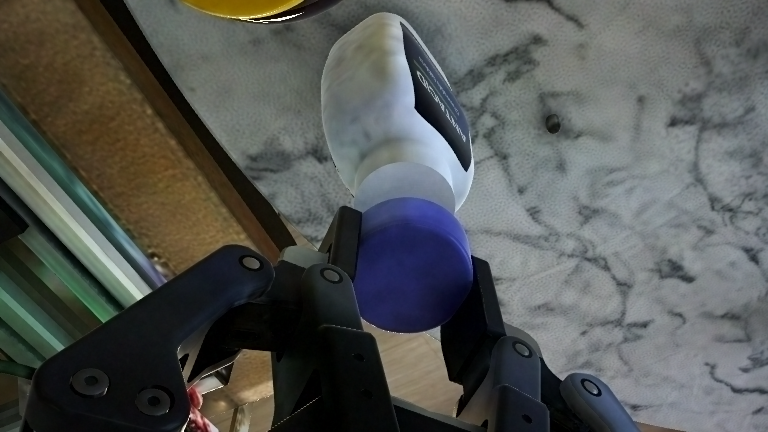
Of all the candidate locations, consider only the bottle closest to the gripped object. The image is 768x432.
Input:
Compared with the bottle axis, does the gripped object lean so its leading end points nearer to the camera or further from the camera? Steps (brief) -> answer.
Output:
If it were straight, the gripped object would be seen about 37° from end-on
It's seen about 31° from end-on
Its back end leans 37 - 31 = 6° nearer to the camera, so its leading end points further from the camera
Answer: Further

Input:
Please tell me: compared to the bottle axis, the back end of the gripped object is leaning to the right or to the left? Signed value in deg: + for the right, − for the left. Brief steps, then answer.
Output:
Leading end at (406, 254)
10 mm back along its center line: (407, 271)
If it were straight, that would be at (407, 274)
The difference has a component of 0.2 px to the left
At about 3.36 px/mm, that's 0.2 / 3.36 = 0.1 mm
Its back end leans asin(0.1 / 10) = 1° that way, so its leading end points to the right
Answer: -1

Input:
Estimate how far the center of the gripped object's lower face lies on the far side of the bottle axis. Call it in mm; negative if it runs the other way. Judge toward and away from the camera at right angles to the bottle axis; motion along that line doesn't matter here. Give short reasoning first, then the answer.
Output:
Leading end at (406, 254), bottle at (404, 207)
Gap along the axis ≈ 24.2 mm
Pushed straight on, it lands at (403, 212)
Its miss has a component of 4.5 px further from the camera
Scale that way ≈ 2.45 px/mm
Offset = 4.5 / 2.45 = 1.8 mm
Answer: 1.8

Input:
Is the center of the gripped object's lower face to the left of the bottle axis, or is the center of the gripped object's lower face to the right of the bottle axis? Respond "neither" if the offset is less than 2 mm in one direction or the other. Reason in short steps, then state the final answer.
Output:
Leading end at (406, 254), bottle at (404, 207)
Gap along the axis ≈ 24.2 mm
Pushed straight on, it lands at (403, 212)
Its miss has a component of 1.3 px to the left
Scale that way ≈ 2.92 px/mm
Offset = 1.3 / 2.92 = 0.4 mm
Answer: neither

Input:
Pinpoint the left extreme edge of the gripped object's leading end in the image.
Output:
(342, 258)

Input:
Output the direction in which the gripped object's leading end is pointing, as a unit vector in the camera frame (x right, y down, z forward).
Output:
[0.01, -0.46, 0.89]

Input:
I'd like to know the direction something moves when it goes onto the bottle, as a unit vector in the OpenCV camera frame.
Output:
[-0.01, -0.55, 0.84]
